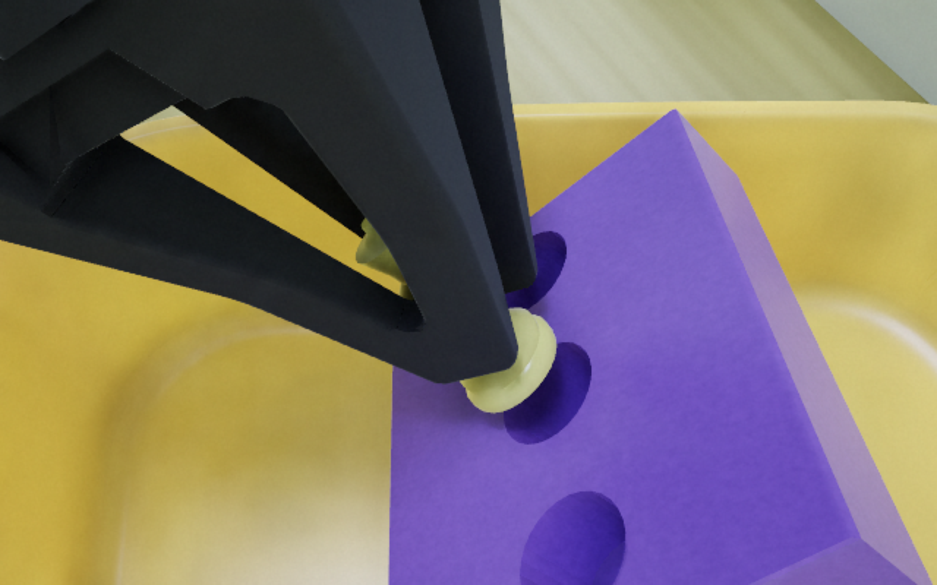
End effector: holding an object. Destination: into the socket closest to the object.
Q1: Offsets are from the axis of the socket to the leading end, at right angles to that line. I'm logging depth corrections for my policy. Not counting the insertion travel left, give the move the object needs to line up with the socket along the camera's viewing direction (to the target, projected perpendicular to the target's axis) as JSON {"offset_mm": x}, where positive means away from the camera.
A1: {"offset_mm": -3}
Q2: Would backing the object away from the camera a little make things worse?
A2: Yes
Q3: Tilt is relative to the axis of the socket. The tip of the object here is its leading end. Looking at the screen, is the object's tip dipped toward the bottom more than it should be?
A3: Yes
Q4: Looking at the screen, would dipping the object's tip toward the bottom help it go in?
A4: No
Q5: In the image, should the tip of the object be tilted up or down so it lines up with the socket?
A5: up
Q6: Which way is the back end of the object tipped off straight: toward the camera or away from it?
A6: The back end is tipped away from the camera.
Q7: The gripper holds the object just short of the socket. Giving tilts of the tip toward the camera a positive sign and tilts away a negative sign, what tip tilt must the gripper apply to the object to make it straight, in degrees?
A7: -3.3°
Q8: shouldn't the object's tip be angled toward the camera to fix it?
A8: no
